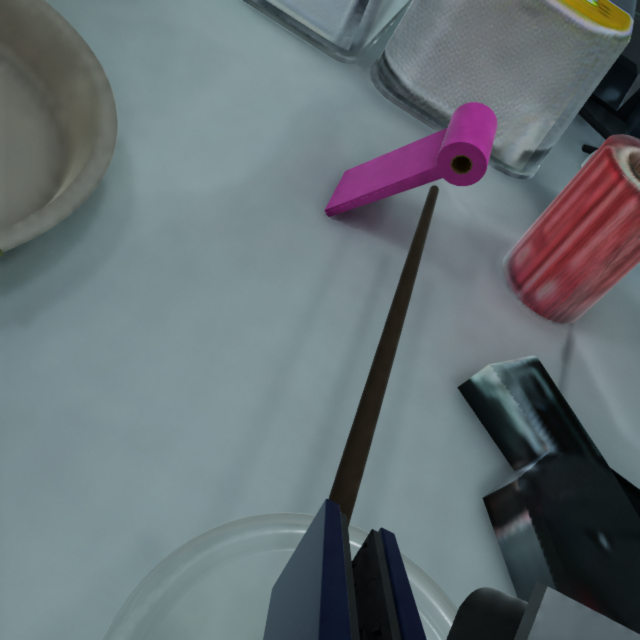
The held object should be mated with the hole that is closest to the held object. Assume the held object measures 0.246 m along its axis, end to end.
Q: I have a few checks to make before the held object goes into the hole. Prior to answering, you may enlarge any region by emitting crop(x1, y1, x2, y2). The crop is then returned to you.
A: crop(390, 130, 490, 230)
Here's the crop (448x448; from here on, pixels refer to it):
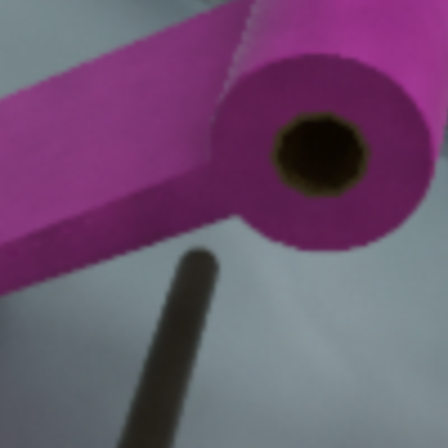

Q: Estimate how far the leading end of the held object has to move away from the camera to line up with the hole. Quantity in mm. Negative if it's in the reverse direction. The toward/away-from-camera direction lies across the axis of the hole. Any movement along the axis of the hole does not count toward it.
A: -7.6

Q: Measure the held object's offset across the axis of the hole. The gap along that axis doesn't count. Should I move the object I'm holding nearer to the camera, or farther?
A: I should move it nearer.

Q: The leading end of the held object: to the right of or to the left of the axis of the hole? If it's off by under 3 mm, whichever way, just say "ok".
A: Left

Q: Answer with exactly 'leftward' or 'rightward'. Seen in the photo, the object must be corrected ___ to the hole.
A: rightward

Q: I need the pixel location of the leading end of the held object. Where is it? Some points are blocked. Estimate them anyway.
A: [201, 259]

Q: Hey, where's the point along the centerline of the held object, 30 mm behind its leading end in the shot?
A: [149, 432]

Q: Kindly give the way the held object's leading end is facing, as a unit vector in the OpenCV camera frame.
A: [0.26, -0.64, 0.72]

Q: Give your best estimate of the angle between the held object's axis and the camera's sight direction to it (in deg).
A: 31°

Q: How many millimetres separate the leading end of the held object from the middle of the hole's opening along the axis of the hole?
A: 11.2 mm

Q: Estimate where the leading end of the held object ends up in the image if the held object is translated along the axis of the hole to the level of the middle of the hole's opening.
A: [221, 199]
